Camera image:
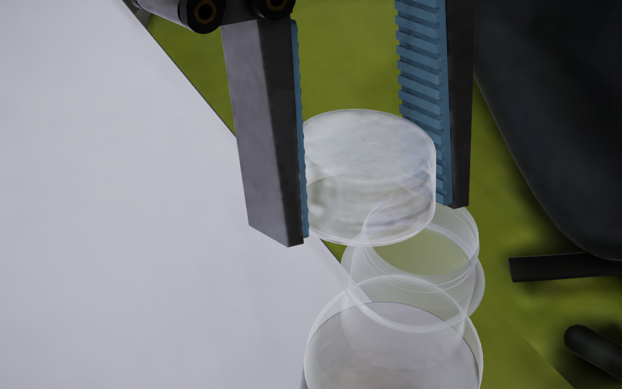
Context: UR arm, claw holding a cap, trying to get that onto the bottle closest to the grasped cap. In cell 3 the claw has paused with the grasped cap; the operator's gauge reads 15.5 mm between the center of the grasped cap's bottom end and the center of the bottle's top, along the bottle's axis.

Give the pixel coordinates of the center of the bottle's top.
(420, 238)
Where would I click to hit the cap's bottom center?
(358, 206)
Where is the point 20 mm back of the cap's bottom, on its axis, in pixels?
(363, 143)
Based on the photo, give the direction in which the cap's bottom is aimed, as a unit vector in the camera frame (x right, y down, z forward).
[-0.06, 0.85, 0.53]
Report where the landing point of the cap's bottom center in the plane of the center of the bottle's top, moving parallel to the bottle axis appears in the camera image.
(351, 242)
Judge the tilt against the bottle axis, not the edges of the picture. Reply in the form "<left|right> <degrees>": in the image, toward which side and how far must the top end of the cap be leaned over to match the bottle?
right 6
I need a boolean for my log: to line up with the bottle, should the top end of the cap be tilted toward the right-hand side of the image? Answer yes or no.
yes
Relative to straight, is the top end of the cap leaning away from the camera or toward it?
It leans 16 degrees away from the camera.
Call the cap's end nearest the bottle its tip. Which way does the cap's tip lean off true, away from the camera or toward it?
Toward
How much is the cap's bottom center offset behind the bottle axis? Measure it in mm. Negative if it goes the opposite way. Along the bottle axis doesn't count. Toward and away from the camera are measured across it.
-7
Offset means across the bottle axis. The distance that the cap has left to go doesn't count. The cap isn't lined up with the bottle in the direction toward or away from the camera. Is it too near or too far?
Too near
